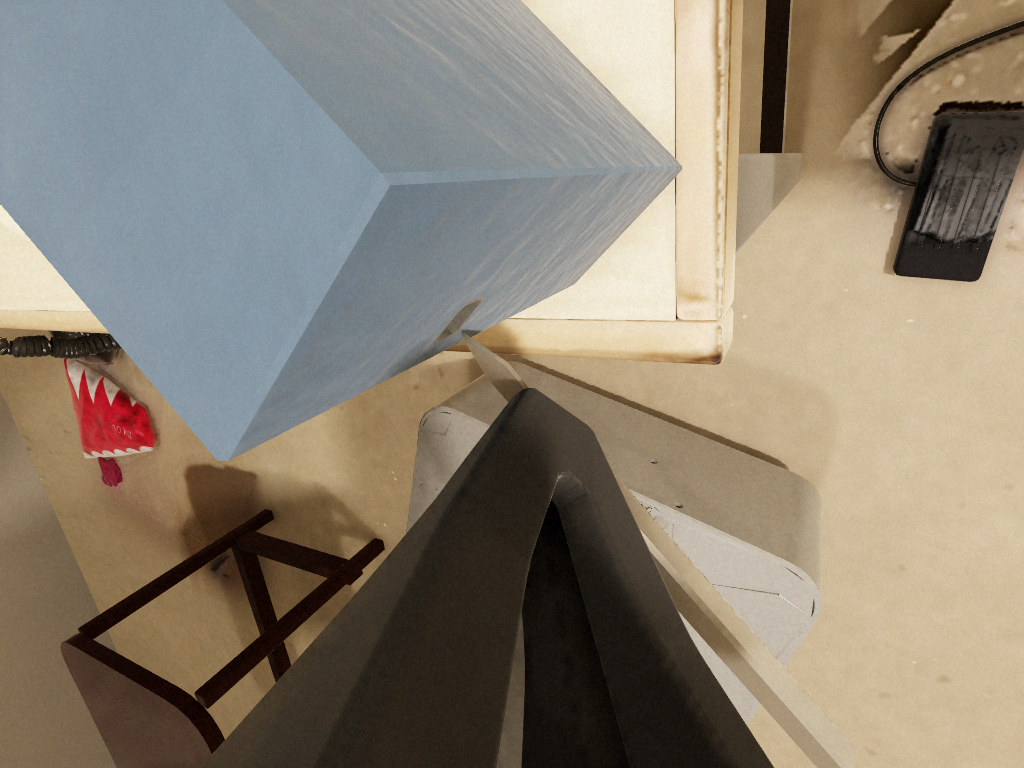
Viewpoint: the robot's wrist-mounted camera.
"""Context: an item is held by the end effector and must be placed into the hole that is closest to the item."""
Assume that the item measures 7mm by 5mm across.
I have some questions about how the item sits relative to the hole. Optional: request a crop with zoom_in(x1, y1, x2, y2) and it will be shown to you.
zoom_in(420, 260, 570, 410)
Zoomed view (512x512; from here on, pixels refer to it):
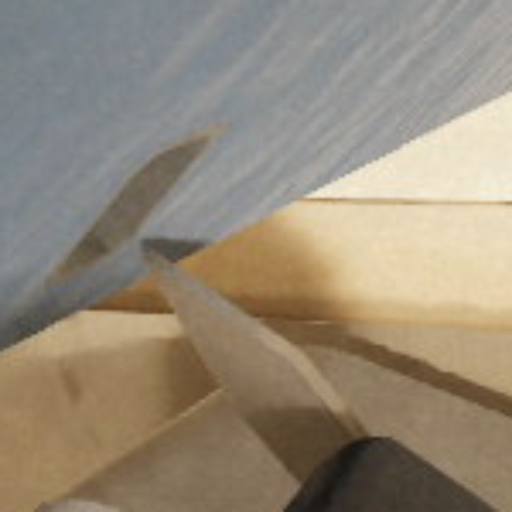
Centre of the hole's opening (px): [133, 205]
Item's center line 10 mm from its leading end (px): [289, 414]
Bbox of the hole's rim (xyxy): [47, 129, 218, 282]
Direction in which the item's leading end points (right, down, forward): [-0.66, -0.75, -0.10]
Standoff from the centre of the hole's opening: 1 mm
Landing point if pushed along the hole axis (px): [132, 236]
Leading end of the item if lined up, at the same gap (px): [148, 222]
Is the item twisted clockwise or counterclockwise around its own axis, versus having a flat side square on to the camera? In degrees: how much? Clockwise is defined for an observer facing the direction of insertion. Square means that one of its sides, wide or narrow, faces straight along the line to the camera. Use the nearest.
Clockwise, 36°
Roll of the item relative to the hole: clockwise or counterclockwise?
Counterclockwise
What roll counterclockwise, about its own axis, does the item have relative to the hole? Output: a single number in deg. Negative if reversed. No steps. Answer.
20
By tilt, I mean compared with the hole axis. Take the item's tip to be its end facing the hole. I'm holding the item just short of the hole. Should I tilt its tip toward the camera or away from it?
Away from the camera.
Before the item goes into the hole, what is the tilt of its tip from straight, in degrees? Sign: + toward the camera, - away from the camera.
+10°
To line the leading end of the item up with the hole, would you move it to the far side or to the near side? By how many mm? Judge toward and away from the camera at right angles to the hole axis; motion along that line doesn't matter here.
Near side, 5 mm
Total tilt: 10°
